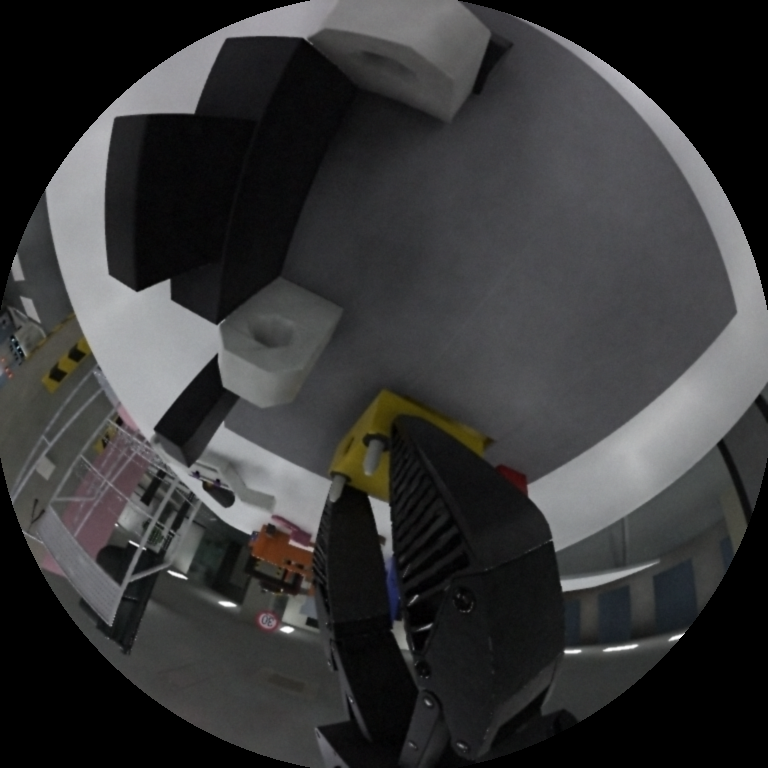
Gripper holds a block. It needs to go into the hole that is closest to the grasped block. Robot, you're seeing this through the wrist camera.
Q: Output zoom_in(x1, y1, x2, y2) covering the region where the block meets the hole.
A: zoom_in(210, 250, 550, 590)
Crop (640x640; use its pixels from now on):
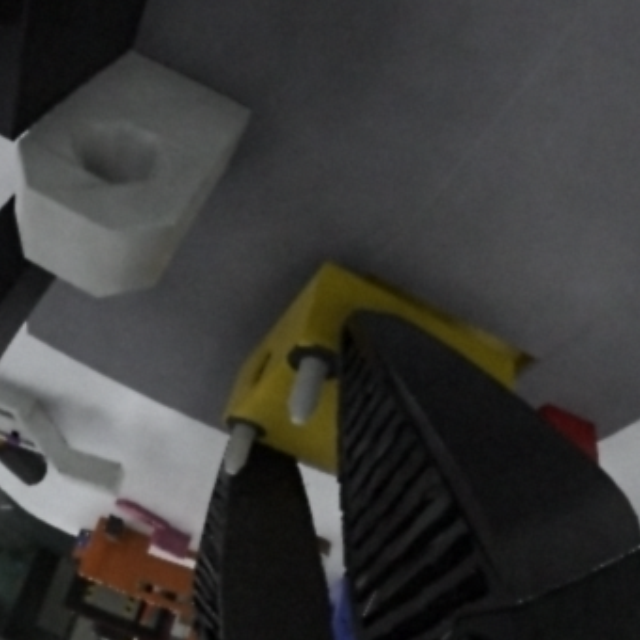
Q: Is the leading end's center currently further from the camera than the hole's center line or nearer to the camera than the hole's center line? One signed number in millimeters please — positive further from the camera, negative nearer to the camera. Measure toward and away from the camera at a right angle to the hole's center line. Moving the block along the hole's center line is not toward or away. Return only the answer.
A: -9.6
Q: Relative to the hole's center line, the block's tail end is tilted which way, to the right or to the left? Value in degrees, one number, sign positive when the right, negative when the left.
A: -1
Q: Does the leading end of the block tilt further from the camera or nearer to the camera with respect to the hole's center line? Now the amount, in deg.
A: Nearer, 1°
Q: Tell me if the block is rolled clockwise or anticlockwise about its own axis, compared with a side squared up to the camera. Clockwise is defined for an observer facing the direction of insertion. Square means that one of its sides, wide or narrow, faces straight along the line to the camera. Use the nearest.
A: Clockwise
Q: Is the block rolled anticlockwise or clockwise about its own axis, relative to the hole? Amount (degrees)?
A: Clockwise, 1°
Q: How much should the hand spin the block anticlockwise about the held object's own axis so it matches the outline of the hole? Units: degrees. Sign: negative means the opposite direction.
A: +1
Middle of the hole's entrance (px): (402, 371)
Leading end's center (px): (369, 361)
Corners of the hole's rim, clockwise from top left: (367, 272), (540, 361), (424, 435), (278, 374)
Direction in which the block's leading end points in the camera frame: [0.21, -0.67, 0.71]
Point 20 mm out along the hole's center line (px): (392, 442)
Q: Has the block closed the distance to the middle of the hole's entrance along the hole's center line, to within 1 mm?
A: No
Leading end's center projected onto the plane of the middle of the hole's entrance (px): (372, 343)
